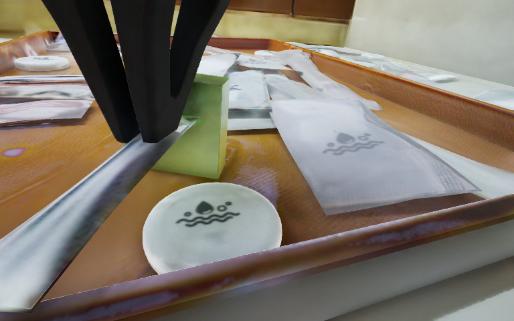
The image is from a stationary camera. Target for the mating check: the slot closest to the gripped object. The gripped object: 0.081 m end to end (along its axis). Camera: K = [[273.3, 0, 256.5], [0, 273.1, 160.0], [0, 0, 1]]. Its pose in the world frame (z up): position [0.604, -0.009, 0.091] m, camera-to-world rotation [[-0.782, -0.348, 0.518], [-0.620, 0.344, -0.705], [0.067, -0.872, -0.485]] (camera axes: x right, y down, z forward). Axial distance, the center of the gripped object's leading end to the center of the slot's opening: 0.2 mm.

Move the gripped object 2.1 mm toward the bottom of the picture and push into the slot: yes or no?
Yes. It's already straight, so go ahead.

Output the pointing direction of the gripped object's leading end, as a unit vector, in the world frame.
[0.53, -0.85, 0.00]

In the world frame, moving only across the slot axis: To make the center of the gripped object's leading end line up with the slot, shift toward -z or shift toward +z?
-z

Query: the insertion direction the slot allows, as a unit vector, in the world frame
[0.52, -0.85, 0.00]
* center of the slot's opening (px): (181, 120)
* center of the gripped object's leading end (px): (180, 115)
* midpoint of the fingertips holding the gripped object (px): (147, 141)
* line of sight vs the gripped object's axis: 29°
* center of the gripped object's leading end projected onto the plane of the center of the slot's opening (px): (180, 115)
